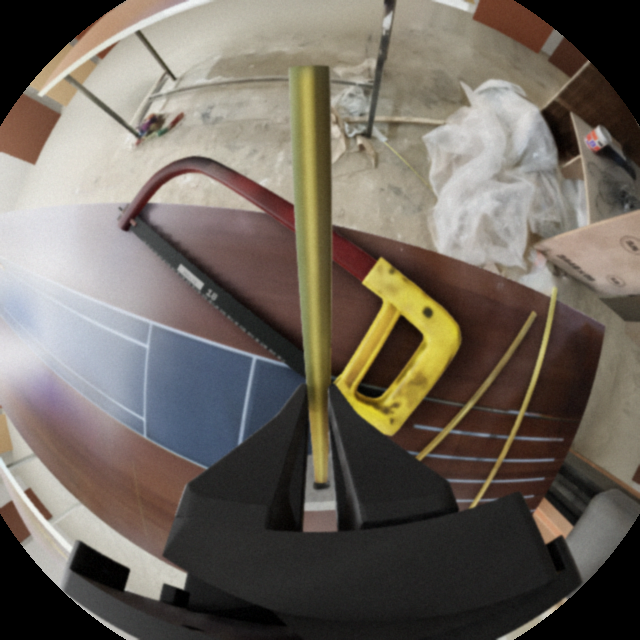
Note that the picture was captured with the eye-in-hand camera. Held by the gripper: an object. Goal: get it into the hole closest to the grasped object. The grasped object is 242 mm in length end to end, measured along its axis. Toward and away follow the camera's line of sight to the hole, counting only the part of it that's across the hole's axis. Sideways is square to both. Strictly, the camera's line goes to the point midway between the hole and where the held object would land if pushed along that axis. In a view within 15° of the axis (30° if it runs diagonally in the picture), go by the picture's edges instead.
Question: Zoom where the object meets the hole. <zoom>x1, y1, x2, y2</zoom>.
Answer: <zoom>270, 430, 370, 530</zoom>
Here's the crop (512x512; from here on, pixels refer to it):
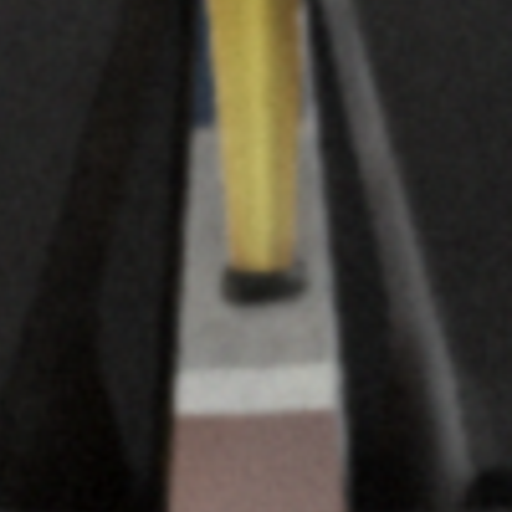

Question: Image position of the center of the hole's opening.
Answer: (265, 279)

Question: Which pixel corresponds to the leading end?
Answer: (262, 257)

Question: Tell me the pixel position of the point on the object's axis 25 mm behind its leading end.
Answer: (260, 208)

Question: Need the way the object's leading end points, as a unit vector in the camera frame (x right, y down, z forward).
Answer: [0.01, 0.80, 0.59]

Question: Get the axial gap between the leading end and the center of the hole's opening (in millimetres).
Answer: 13.6

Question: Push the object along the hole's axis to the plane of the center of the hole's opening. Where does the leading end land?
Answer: (279, 293)

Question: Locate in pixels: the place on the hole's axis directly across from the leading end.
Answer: (246, 243)

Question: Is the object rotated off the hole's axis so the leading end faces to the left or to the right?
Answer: left

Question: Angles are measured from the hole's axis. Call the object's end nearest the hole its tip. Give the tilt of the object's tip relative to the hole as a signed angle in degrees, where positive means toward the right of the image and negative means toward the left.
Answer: -7°

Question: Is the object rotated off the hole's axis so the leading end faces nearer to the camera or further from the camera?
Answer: further

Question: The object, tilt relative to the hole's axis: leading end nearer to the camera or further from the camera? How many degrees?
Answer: 15° further

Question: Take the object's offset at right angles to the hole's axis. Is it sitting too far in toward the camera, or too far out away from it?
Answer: Too far in toward the camera
